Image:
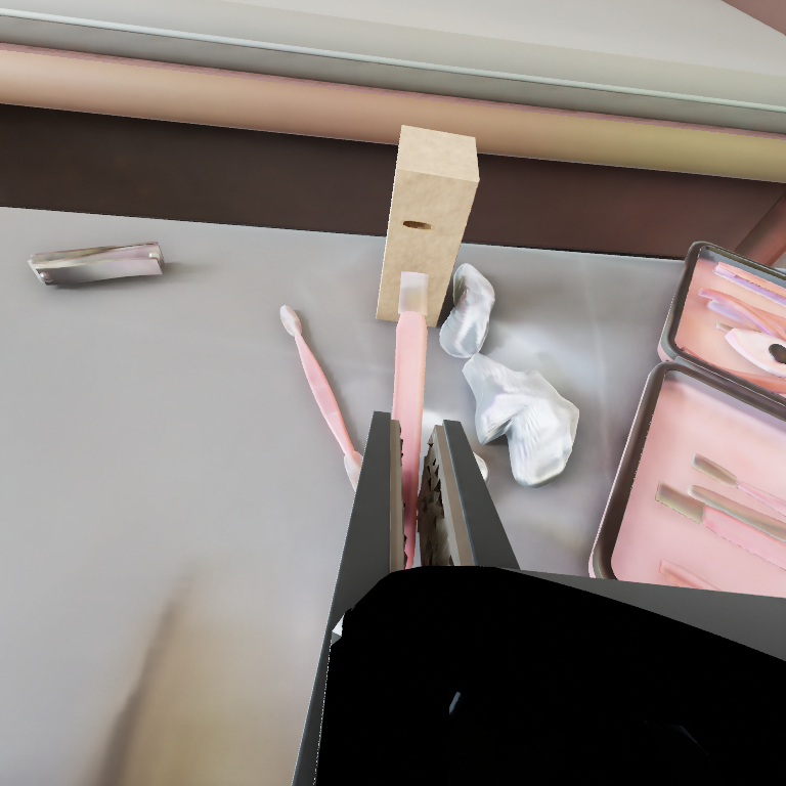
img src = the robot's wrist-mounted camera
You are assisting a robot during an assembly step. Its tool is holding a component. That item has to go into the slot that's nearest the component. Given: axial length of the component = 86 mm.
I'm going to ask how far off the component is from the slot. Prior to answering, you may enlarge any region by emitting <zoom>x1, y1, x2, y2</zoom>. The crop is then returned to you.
<zoom>360, 190, 540, 370</zoom>
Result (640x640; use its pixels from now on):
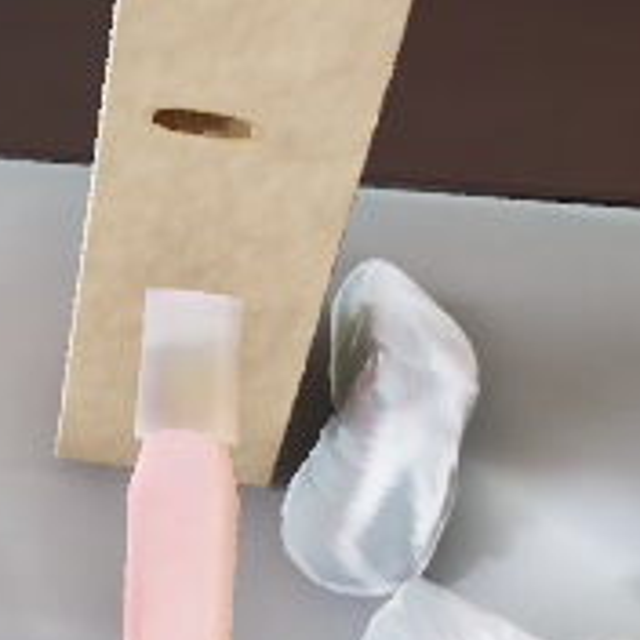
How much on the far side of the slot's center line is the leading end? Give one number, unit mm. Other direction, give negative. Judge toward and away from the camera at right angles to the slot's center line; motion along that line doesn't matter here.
3.1
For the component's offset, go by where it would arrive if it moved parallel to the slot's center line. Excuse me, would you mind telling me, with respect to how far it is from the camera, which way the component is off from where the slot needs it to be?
Too far from the camera
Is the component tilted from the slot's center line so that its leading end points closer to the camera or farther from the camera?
Closer
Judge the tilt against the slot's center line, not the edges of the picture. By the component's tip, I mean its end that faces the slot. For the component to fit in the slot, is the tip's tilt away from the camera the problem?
No
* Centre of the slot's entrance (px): [204, 124]
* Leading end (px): [193, 296]
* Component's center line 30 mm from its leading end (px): [177, 607]
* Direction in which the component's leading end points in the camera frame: [0.06, -0.93, 0.37]
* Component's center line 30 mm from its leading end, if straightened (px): [179, 549]
